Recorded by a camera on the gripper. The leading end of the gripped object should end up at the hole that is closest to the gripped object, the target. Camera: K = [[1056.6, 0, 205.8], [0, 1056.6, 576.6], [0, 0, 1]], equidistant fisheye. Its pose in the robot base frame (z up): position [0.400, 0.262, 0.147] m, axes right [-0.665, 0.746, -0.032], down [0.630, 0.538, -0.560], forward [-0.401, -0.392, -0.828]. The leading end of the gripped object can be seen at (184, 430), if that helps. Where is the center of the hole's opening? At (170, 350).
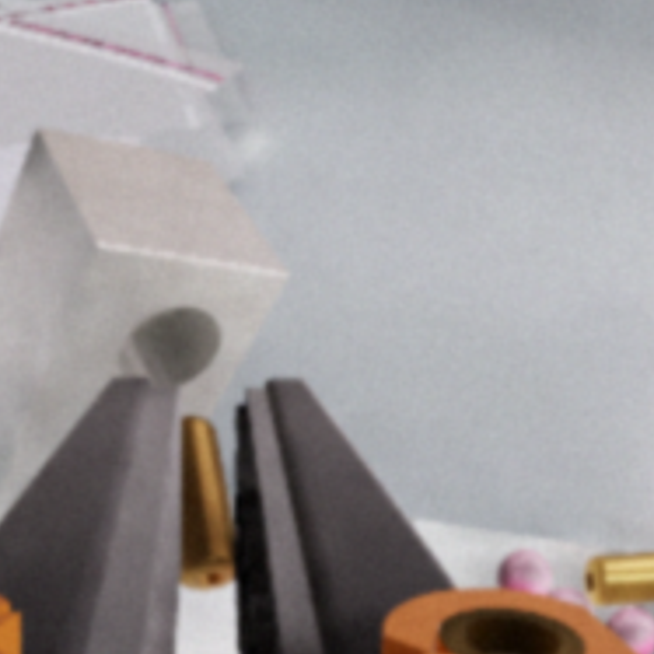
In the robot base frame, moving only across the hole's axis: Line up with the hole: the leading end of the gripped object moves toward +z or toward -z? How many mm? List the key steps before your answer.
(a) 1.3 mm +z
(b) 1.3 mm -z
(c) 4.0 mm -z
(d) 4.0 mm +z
Move to the right ≈ 2.9 mm, along [-0.85, 0.45, 0.27]
Move away from the viewer ≈ -3.3 mm, along [-0.24, 0.12, -0.96]
z: 2.9 × 0.27 + -3.3 × -0.96 = 4.0 mm
Answer: d
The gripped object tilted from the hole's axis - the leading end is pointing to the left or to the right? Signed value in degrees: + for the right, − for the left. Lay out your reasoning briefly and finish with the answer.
Leading end at (184, 430)
10 mm back along its center line: (197, 504)
If it were straight, that would be at (215, 492)
The difference has a component of 21.5 px to the left
At about 8.96 px/mm, that's 21.5 / 8.96 = 2.4 mm
Its rear end leans asin(2.4 / 10) = 14° that way, so its leading end points to the right
Answer: 14
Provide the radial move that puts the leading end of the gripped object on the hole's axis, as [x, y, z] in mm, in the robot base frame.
[-1.7, 0.9, 3.9]
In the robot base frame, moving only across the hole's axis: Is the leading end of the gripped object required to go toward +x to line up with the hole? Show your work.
Move to the right ≈ 2.9 mm, along [-0.85, 0.45, 0.27]
Move away from the viewer ≈ -3.3 mm, along [-0.24, 0.12, -0.96]
x: 2.9 × -0.85 + -3.3 × -0.24 = -1.7 mm
Answer: No
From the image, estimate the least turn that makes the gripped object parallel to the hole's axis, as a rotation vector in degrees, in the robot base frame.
[8, -4, 12]
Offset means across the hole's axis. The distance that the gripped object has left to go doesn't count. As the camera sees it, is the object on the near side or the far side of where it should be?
the far side
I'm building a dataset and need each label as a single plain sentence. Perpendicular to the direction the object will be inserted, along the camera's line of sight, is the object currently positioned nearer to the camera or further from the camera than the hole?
It is positioned further from the camera.
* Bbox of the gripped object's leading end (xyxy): [153, 412, 215, 447]
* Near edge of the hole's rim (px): (152, 314)
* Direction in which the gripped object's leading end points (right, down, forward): [-0.15, -0.89, 0.43]
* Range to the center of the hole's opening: 12.8 cm
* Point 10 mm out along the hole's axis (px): (199, 405)
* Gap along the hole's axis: 9.5 mm
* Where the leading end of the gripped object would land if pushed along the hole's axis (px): (157, 377)
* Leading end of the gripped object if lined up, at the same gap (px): (198, 402)
